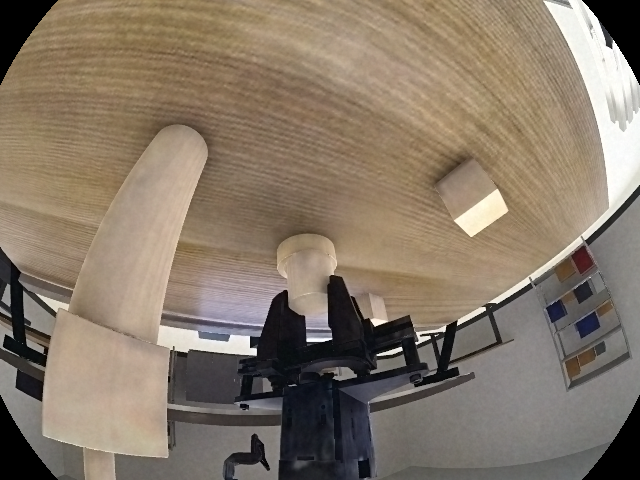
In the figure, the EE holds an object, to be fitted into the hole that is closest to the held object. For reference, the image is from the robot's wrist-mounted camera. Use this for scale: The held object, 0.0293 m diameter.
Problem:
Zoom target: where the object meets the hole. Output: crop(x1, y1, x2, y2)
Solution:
crop(260, 210, 380, 330)
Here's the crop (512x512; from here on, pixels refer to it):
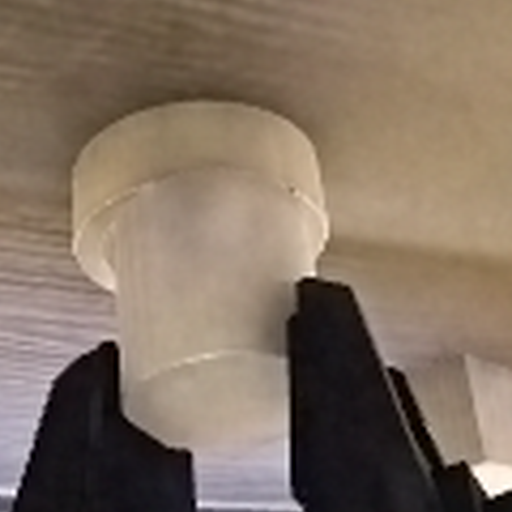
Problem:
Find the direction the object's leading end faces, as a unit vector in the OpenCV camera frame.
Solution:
[-0.11, -0.73, 0.67]
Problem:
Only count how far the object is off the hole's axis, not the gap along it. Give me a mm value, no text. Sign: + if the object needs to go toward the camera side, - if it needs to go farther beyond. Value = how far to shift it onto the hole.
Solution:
-11.1
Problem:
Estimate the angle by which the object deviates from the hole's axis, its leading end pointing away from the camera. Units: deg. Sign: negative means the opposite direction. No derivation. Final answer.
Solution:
6
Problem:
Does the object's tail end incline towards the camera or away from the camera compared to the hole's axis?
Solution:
towards
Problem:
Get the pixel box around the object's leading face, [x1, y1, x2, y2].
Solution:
[114, 167, 304, 283]
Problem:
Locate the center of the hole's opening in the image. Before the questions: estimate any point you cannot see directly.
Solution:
(201, 249)
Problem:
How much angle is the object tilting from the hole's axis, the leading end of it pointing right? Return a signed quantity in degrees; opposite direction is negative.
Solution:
-1
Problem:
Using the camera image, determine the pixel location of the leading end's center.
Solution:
(209, 229)
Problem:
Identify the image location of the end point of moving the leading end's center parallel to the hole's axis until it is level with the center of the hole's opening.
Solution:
(208, 211)
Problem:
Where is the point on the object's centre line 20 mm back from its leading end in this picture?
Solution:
(222, 340)
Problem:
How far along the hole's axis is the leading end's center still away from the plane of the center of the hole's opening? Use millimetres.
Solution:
3.2 mm
